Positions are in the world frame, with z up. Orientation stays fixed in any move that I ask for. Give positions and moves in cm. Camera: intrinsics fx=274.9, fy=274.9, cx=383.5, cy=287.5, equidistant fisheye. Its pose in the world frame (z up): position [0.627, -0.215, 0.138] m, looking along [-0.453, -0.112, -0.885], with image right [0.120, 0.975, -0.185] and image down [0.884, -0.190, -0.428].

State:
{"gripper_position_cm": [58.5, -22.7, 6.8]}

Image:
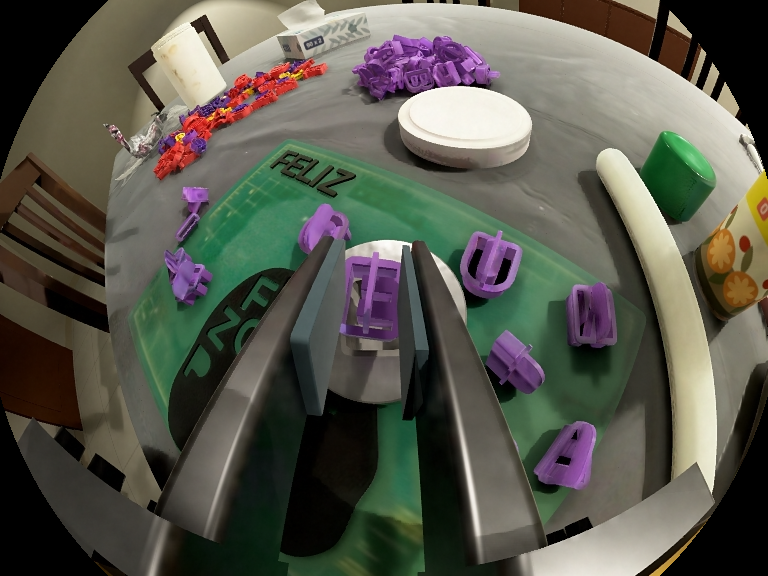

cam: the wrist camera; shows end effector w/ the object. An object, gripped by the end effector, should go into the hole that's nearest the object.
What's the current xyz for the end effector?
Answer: [58.5, -22.7, 6.8]

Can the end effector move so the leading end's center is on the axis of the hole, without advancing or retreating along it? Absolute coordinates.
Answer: [58.4, -22.7, 6.8]
